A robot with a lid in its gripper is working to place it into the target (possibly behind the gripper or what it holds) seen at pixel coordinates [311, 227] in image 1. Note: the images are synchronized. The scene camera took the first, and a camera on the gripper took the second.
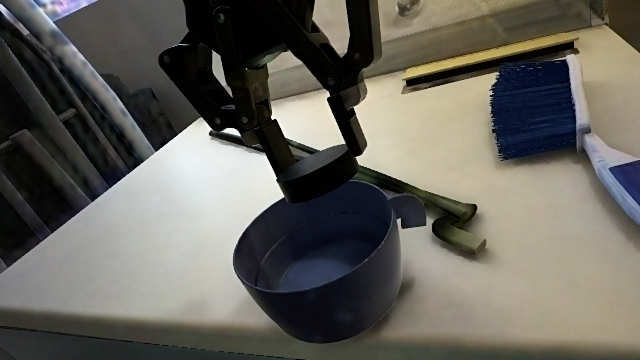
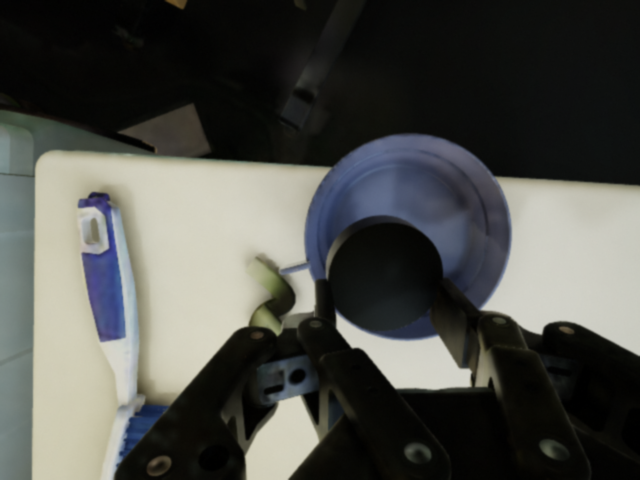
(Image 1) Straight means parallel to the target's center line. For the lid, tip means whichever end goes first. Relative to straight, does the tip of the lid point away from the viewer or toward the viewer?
toward
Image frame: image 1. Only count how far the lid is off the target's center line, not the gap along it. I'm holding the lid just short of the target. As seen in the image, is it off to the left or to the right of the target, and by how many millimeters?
To the right, 17 mm
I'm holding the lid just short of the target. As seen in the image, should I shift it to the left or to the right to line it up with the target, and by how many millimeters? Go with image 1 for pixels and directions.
To the left, 17 mm
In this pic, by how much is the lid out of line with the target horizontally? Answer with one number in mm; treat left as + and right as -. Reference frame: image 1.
-17 mm
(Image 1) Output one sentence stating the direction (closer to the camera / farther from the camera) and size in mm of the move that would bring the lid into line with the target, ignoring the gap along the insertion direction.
Move it 3 mm closer to the camera.
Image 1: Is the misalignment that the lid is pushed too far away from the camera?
Yes
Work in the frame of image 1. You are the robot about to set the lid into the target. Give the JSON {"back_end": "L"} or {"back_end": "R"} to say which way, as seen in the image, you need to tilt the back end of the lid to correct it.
{"back_end": "R"}
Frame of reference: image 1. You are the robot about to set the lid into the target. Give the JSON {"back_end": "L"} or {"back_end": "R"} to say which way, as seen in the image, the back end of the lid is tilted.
{"back_end": "L"}
